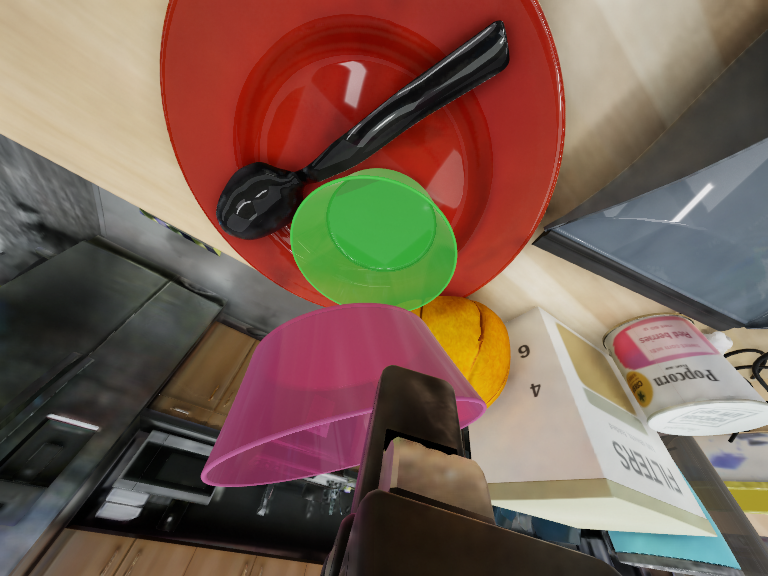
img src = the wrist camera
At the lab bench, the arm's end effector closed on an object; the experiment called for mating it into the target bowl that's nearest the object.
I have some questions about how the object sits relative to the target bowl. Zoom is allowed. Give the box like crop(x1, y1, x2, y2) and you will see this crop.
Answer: crop(110, 60, 530, 480)
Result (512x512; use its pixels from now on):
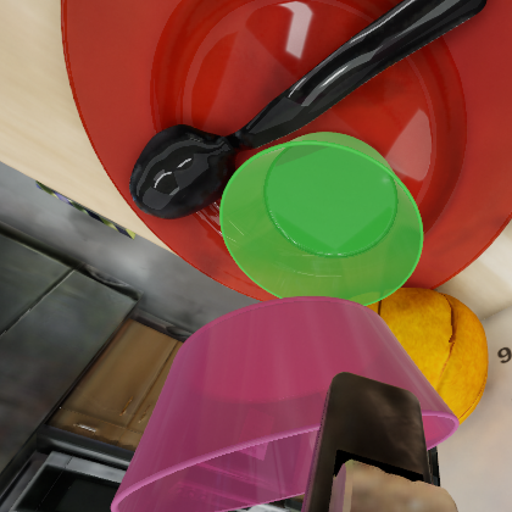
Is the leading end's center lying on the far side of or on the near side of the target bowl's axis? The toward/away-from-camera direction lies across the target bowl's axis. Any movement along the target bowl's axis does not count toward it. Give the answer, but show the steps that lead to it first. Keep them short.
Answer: Leading end at (288, 355), target bowl at (319, 244)
Gap along the axis ≈ 66.8 mm
Pushed straight in, it lands at (313, 262)
Its miss has a component of 18.6 px to the far side
Scale that way ≈ 1.22 px/mm
Offset = 18.6 / 1.22 = 15.2 mm
Answer: Far side
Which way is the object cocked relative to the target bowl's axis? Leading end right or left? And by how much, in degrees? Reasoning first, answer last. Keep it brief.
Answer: Leading end at (288, 355)
30 mm back along its center line: (297, 422)
If it were straight, that would be at (271, 421)
The difference has a component of 26.1 px right
At about 2.45 px/mm, that's 26.1 / 2.45 = 10.7 mm
Its tail end leans asin(10.7 / 30) = 21° that way, so its leading end points left
Answer: Left, 21 degrees
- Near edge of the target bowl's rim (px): (344, 150)
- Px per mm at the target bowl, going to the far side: 1.3
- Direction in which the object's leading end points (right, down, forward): [-0.22, -0.75, 0.63]
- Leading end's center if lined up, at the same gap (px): (294, 339)
